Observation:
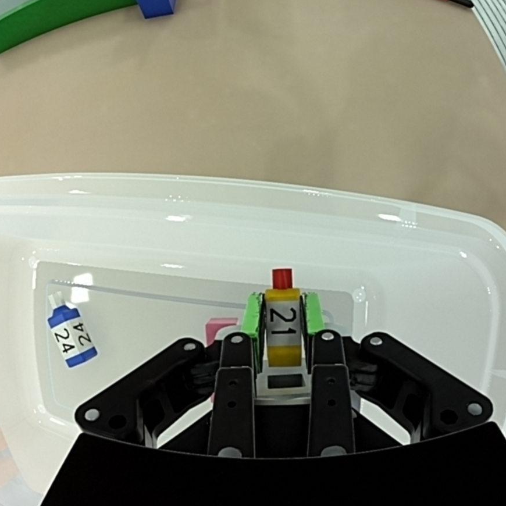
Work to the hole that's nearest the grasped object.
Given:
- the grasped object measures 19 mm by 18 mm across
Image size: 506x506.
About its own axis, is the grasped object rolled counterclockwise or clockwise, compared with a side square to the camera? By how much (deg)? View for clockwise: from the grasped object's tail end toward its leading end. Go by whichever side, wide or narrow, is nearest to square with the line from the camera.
1° clockwise
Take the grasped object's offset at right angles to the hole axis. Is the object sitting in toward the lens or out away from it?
out
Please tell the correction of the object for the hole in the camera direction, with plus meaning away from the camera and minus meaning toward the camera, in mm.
-5.8 mm
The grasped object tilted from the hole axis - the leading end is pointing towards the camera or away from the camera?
towards
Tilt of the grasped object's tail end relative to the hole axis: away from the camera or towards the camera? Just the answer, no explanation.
away
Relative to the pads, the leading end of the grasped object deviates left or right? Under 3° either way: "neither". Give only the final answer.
neither
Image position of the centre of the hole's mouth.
(285, 380)
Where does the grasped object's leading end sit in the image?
(284, 366)
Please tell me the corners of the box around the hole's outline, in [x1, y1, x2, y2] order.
[267, 373, 306, 388]
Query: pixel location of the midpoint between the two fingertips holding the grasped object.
(283, 311)
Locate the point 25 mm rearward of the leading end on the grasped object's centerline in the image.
(283, 324)
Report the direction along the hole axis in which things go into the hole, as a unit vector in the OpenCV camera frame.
[0.04, 1.00, -0.07]
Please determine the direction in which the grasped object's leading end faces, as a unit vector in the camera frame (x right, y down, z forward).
[0.03, 0.99, -0.15]
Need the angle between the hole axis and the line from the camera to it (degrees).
66
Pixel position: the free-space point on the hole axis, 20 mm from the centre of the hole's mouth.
(285, 347)
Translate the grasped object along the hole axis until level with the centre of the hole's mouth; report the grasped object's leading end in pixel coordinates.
(285, 377)
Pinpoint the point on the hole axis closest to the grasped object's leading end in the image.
(285, 370)
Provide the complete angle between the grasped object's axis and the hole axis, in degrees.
5
